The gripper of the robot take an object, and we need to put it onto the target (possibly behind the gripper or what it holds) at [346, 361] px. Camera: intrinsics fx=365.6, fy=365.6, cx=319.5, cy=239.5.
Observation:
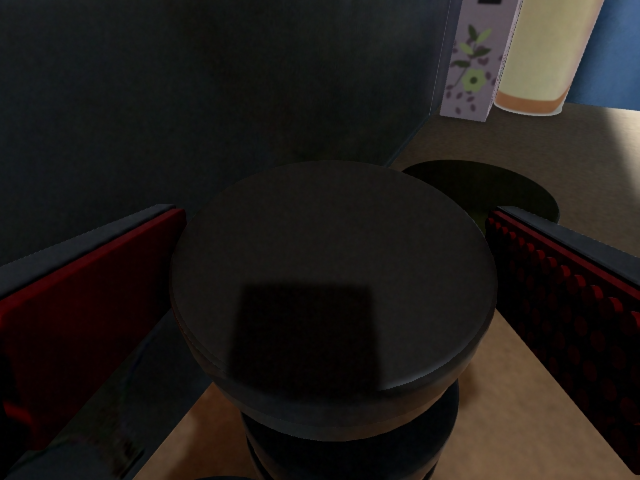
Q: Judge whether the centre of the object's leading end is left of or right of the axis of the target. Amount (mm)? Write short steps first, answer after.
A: Bottom at (330, 302), target at (346, 361)
Gap along the axis ≈ 34.3 mm
Pushed straight on, it lands at (327, 371)
Its miss has a component of 18.0 px left
Scale that way ≈ 2.82 px/mm
Offset = 18.0 / 2.82 = 6.4 mm
So: left, 6.4 mm
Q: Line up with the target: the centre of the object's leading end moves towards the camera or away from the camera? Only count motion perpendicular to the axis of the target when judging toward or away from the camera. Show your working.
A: Bottom at (330, 302), target at (346, 361)
Gap along the axis ≈ 34.3 mm
Pushed straight on, it lands at (327, 371)
Its miss has a component of 10.9 px towards the camera
Scale that way ≈ 2.45 px/mm
Offset = 10.9 / 2.45 = 4.4 mm
So: away
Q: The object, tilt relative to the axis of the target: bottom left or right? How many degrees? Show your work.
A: Bottom at (330, 302)
20 mm back along its center line: (331, 255)
If it were straight, that would be at (332, 249)
The difference has a component of 0.3 px left
At about 3.85 px/mm, that's 0.3 / 3.85 = 0.1 mm
Its back end leans asin(0.1 / 20) = 0° that way
So: 0°
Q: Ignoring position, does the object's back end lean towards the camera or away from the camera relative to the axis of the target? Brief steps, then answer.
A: If it were straight, the object would be seen about 44° from end-on
It's seen about 37° from end-on
Its back end leans 44 - 37 = 7° towards the camera, so its bottom points away from the camera
So: towards
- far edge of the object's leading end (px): (337, 219)
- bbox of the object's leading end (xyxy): [197, 219, 464, 443]
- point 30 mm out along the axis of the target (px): (351, 303)
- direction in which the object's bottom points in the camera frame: [0.01, 0.72, 0.69]
